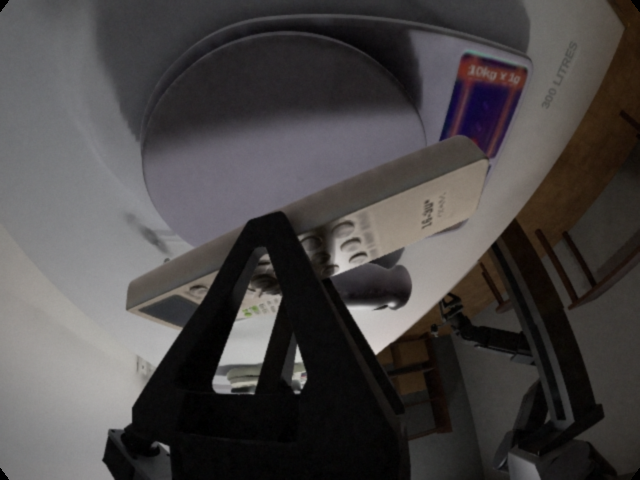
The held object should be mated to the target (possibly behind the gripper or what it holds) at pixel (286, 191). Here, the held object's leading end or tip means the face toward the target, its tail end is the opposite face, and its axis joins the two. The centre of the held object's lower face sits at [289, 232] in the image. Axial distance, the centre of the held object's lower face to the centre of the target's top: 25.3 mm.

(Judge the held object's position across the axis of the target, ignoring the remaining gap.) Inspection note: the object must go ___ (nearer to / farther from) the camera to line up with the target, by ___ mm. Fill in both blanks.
Nearer to, 2 mm
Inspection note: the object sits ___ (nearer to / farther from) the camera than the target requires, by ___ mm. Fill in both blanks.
Farther from, 2 mm
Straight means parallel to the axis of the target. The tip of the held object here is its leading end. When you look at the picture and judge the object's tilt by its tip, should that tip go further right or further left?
The tip should go further right.
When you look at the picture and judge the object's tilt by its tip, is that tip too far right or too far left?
The tip is too far left.
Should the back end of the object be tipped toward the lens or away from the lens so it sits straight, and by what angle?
Toward the lens, 3°
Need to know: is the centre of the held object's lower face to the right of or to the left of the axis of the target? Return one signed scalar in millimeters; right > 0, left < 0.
1
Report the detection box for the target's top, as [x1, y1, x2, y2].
[141, 38, 427, 271]
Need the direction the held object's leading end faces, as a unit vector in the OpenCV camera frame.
[-0.26, -0.80, 0.55]
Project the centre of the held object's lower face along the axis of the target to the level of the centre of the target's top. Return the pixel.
[287, 193]
